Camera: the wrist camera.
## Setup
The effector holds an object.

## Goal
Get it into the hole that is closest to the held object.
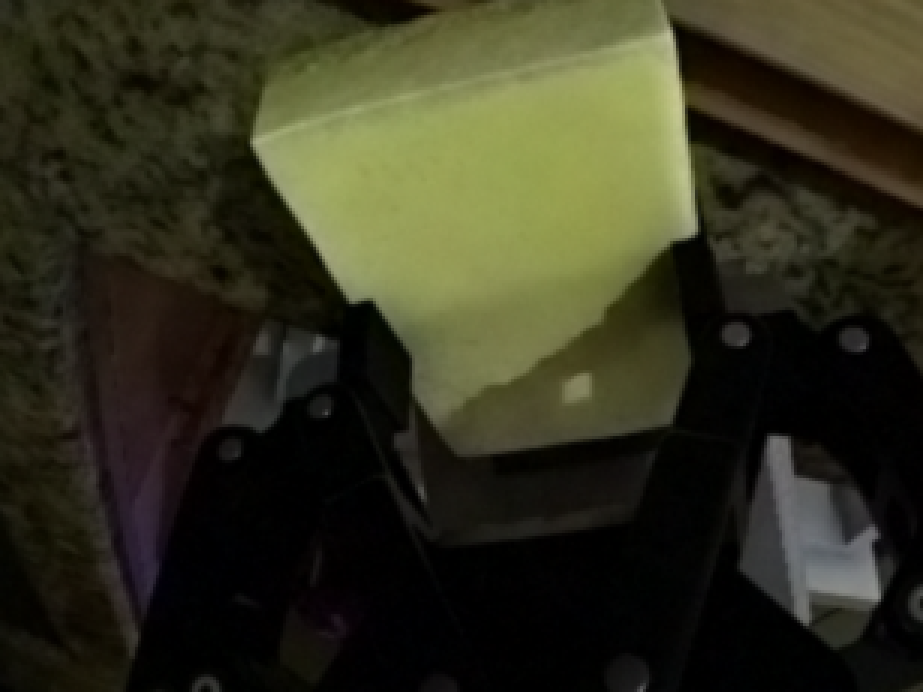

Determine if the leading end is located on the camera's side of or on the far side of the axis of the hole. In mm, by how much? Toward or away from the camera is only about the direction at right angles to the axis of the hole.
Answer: Camera's side, 5 mm
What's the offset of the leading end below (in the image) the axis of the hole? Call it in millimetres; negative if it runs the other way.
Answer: -4
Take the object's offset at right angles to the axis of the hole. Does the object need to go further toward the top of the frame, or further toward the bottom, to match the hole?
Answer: Further toward the bottom
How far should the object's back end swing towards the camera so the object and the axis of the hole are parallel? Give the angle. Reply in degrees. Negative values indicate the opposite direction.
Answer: -1
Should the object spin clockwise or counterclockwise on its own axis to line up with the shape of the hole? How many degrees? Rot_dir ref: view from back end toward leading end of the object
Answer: Clockwise, 3°
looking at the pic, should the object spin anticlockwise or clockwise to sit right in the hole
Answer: clockwise
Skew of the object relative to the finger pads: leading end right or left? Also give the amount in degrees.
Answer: 0°
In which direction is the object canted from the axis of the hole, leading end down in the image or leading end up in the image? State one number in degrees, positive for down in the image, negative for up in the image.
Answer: 25
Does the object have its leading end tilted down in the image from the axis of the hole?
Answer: Yes
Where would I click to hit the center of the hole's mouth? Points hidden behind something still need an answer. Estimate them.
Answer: (579,419)
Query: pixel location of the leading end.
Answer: (585,405)
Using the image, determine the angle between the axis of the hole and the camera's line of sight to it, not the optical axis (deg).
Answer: 20°
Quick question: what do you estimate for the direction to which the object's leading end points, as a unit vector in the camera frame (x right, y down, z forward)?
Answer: [0.16, 0.64, 0.76]
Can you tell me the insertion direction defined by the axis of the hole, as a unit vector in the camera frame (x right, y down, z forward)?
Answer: [0.28, 0.25, 0.92]
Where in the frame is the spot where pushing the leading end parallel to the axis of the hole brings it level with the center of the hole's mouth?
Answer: (598,408)
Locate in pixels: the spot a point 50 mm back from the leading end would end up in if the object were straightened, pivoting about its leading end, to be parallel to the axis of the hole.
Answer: (506,385)
